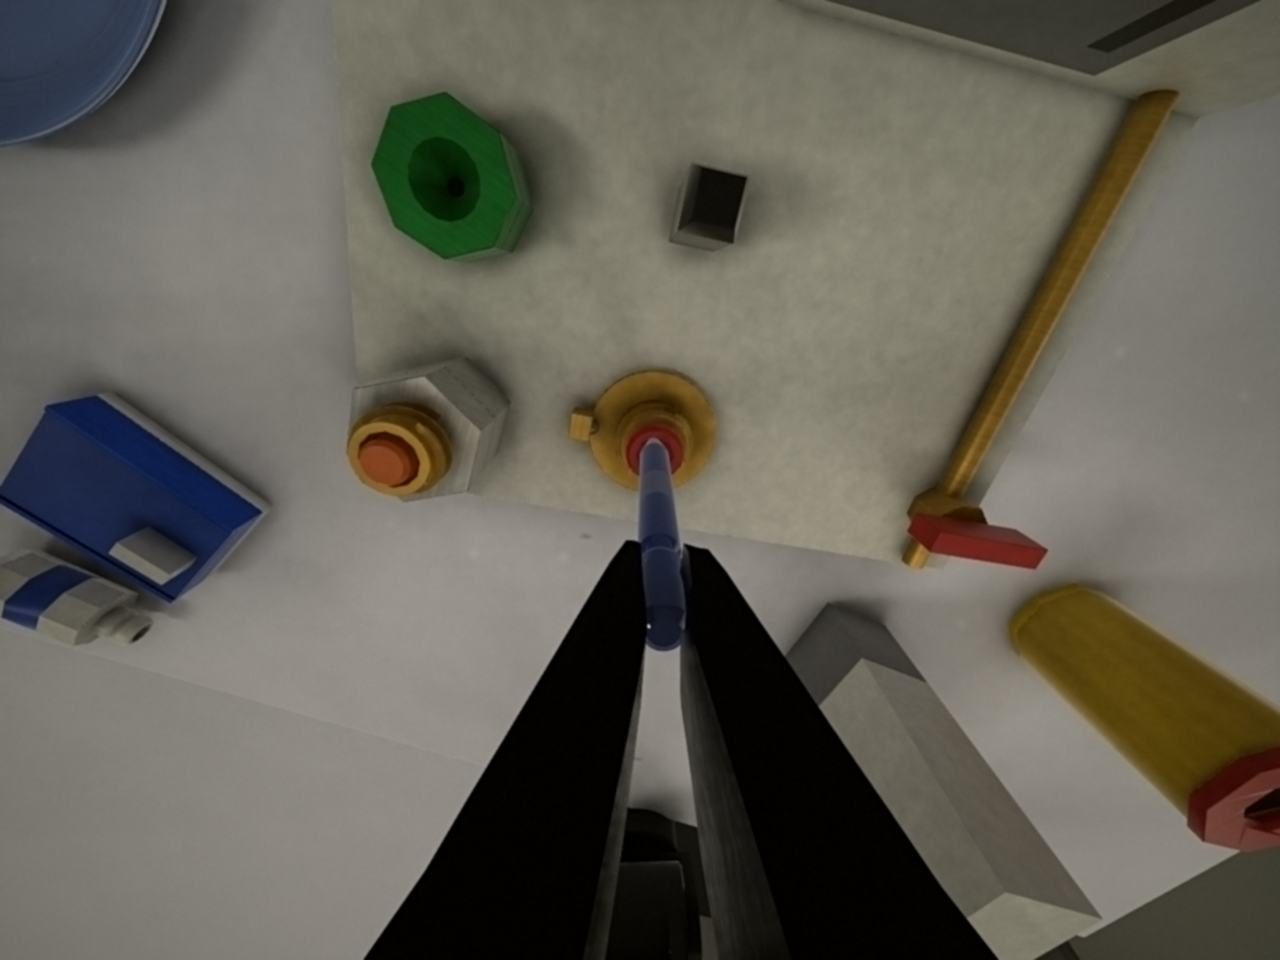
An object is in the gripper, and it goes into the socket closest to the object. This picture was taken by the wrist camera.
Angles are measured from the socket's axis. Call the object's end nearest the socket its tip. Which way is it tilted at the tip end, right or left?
right

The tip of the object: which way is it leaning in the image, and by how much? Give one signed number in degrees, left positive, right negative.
-1.5°

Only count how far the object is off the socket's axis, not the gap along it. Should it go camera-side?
No.

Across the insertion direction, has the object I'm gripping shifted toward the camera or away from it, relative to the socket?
It has shifted toward the camera.
